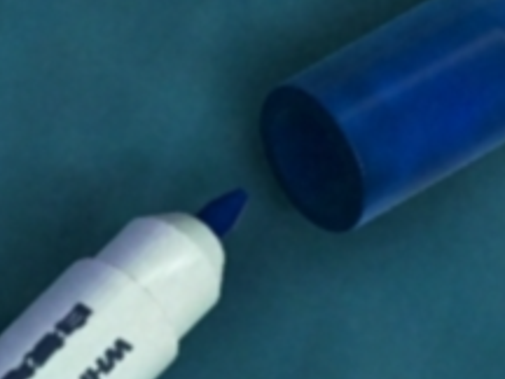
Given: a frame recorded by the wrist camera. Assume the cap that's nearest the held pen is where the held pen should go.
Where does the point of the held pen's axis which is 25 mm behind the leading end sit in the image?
(94, 340)
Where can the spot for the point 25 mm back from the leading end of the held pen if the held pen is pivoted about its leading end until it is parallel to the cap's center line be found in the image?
(54, 300)
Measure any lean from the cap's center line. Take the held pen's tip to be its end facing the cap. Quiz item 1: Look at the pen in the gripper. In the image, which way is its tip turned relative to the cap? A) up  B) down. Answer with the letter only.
A
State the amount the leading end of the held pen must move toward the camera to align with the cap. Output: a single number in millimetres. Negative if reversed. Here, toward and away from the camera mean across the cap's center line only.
-5.0
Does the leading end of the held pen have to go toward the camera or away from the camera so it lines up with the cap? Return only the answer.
Away
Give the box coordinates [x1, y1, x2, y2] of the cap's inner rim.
[271, 107, 346, 214]
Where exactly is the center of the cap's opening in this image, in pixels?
(308, 161)
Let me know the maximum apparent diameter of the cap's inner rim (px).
116 px
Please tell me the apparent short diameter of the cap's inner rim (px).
59 px
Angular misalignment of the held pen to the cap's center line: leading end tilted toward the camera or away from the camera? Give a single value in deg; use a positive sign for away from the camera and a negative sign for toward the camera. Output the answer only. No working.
7
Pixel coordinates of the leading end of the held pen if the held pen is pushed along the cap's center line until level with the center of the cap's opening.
(325, 146)
